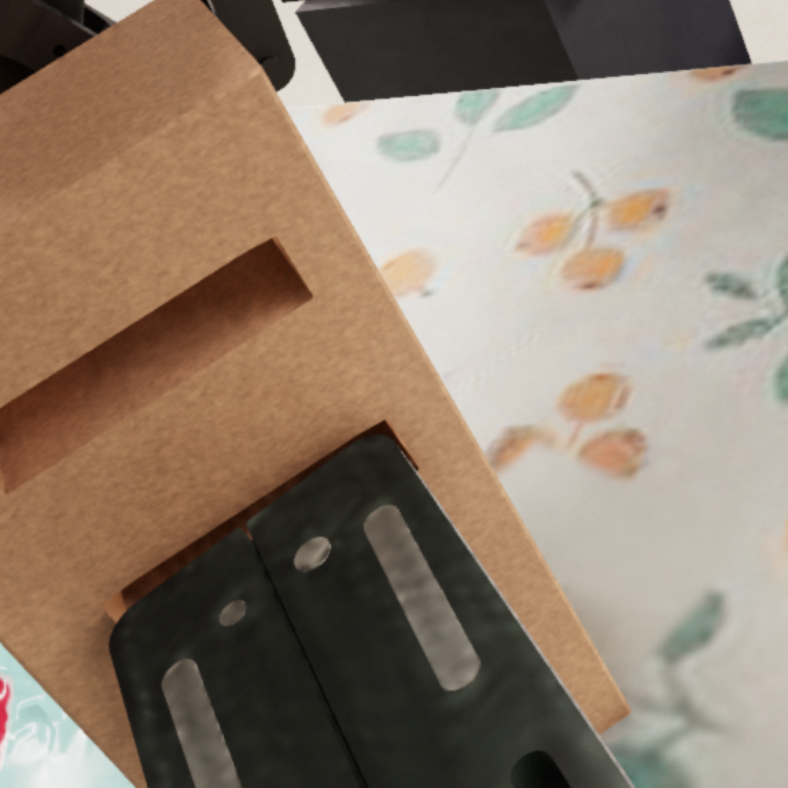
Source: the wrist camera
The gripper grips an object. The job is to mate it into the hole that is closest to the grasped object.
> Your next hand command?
Swing the object's back end 2.2 degrees away from the viewer, pivoting on its leading end. Turn it 4.0 degrees clockwise, as seen from its back end. Shift the object 0.0011 m to the right and 0.0024 m away from the viewer. Then push it straight in.
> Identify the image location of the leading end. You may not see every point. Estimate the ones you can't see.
(262, 547)
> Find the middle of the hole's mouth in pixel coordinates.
(263, 534)
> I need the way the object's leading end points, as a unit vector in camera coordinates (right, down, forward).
[-0.33, -0.39, 0.86]
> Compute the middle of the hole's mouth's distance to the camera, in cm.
27.7 cm
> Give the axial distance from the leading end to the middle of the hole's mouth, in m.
0.0060 m
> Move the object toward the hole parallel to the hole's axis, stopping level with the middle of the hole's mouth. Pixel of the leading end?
(253, 528)
